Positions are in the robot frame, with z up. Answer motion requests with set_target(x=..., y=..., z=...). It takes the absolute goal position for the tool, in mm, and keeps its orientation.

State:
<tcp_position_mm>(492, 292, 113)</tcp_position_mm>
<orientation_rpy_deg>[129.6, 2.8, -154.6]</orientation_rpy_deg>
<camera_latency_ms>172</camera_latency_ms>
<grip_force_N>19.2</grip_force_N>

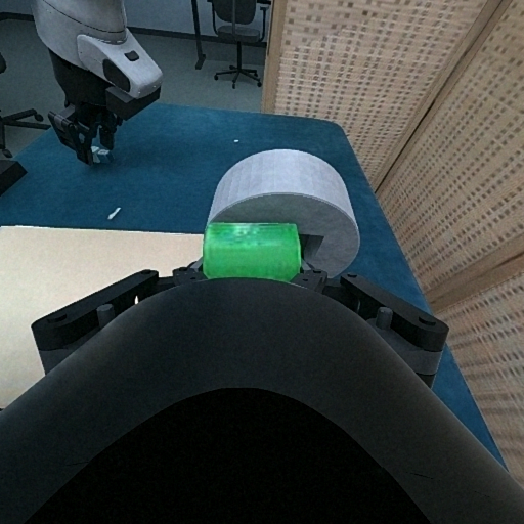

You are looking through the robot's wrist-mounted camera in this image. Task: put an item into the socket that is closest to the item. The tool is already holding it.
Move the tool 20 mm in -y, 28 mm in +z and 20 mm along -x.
set_target(x=472, y=272, z=141)
